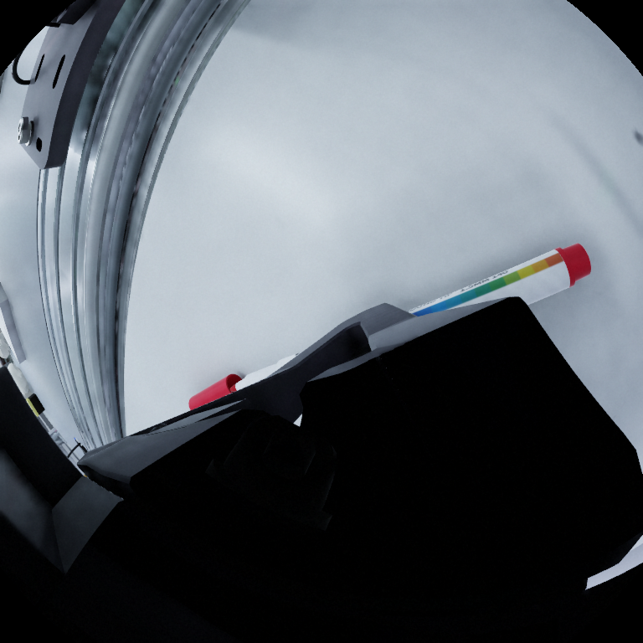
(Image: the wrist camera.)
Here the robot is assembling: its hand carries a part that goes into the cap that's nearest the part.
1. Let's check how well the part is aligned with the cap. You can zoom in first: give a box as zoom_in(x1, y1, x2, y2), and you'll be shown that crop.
zoom_in(180, 340, 280, 440)
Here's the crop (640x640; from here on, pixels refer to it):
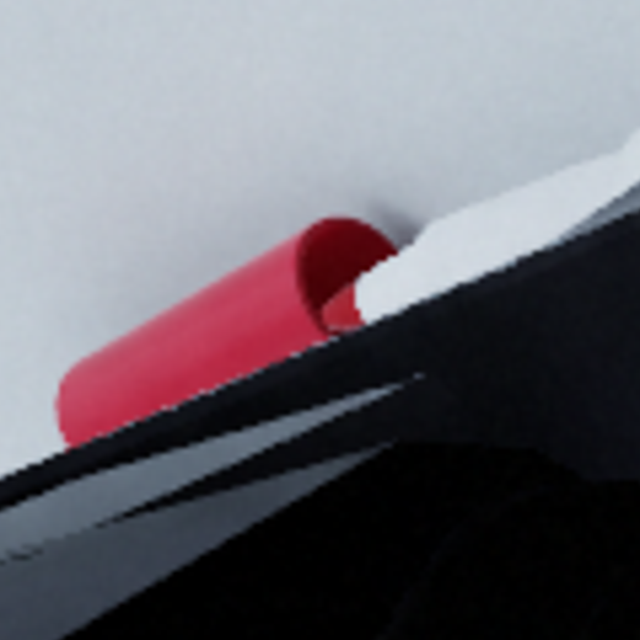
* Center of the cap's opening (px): [357, 284]
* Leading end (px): [327, 317]
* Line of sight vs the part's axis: 35.8 degrees
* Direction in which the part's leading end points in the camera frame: [-0.78, 0.34, 0.53]
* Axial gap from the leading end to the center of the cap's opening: 0.9 mm
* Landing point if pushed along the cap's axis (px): [321, 320]

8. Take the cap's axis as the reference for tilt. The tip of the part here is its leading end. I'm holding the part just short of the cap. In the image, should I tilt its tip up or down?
Down

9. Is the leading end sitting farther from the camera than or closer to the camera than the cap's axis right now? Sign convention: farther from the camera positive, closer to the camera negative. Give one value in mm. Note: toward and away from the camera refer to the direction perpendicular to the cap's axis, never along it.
-4.6

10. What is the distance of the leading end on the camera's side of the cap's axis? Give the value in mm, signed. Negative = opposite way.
+4.6

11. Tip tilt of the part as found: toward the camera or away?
As found, the tip is tilted 3.1° away from the camera.
